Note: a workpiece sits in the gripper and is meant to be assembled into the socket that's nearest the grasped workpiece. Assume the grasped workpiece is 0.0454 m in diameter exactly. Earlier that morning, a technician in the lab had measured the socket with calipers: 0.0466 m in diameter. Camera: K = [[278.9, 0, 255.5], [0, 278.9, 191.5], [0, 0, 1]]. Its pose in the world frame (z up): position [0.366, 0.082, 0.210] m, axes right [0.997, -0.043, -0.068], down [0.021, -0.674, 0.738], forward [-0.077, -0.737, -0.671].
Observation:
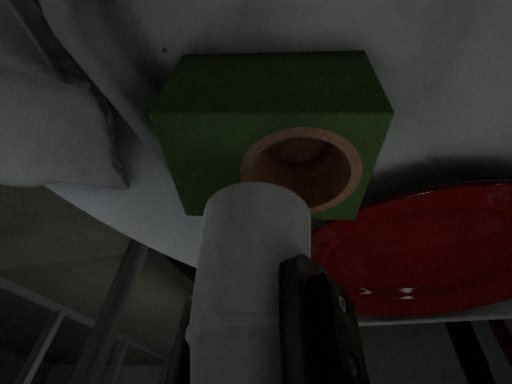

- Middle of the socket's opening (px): [299, 177]
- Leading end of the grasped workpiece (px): [257, 218]
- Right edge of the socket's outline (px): [350, 178]
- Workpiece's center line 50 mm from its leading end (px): [248, 347]
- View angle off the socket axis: 45 degrees
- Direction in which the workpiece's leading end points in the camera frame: [0.06, -0.73, 0.68]
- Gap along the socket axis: 2.23 cm
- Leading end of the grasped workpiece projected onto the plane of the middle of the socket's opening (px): [260, 181]
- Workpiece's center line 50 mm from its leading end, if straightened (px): [246, 347]
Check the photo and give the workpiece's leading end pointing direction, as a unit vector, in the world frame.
[-0.01, -0.01, -1.00]
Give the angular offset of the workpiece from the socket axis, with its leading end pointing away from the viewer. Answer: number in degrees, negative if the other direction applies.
0
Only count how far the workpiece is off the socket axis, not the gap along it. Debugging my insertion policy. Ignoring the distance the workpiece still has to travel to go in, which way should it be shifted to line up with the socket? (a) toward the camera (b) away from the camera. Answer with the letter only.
a
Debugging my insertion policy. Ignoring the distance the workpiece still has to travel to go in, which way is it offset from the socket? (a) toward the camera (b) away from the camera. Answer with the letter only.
b
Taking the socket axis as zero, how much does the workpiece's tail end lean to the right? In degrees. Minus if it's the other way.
1
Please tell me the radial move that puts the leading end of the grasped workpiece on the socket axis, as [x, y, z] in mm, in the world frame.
[18.6, 3.0, 0.0]
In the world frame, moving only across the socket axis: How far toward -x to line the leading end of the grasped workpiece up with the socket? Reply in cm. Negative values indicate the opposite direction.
-1.86
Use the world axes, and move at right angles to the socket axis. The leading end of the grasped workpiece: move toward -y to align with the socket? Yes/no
No
